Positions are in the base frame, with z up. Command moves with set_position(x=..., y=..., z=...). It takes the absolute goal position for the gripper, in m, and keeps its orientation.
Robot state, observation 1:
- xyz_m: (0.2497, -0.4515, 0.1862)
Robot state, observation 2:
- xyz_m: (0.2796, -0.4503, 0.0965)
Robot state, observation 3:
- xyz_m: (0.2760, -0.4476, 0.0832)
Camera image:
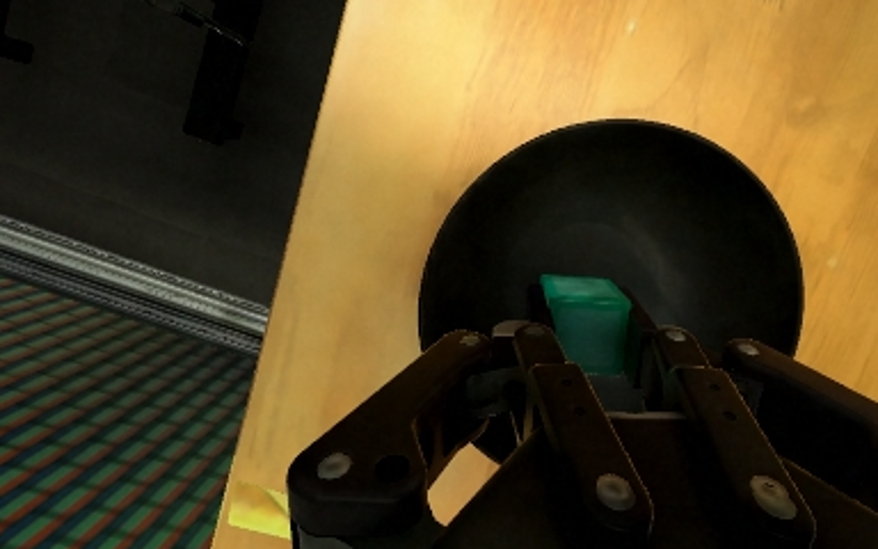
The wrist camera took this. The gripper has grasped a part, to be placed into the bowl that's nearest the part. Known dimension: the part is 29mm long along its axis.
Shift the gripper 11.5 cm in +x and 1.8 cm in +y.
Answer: set_position(x=0.3910, y=-0.4296, z=0.0832)
